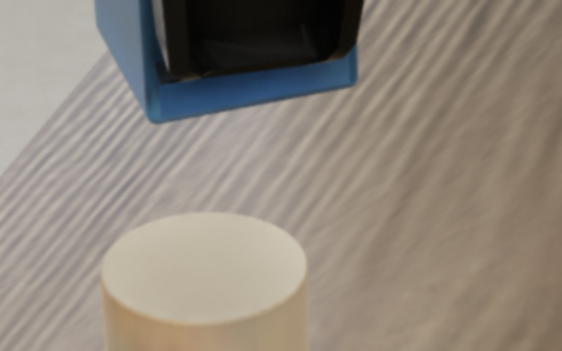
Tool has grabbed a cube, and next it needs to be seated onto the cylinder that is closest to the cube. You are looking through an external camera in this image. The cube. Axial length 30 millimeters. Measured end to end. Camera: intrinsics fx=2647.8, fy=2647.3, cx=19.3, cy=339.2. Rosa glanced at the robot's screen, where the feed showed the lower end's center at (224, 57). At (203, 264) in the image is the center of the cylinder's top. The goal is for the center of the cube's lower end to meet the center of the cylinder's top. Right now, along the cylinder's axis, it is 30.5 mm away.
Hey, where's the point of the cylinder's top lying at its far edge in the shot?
(201, 209)

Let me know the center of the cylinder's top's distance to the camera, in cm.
36.8 cm

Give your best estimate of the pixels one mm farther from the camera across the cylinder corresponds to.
3.9

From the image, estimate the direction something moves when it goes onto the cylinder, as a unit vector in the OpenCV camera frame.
[0.07, 0.83, 0.56]

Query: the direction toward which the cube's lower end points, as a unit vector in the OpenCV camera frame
[0.09, 0.82, 0.56]

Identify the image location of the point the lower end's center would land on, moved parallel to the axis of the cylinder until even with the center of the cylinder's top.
(231, 251)

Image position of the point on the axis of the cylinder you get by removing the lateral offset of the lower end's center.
(195, 69)

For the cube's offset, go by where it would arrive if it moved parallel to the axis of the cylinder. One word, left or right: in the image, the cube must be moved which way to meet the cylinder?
left

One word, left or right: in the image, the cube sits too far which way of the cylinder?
right

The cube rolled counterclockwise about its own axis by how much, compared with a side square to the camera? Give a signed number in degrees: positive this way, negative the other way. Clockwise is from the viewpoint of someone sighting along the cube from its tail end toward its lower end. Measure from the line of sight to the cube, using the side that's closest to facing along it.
15.1

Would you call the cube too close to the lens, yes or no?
No

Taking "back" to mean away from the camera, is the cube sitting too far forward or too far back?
too far back

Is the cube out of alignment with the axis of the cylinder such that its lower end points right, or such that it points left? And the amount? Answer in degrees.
0.7 degrees right

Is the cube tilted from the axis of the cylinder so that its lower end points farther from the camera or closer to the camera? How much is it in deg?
0.7 degrees farther
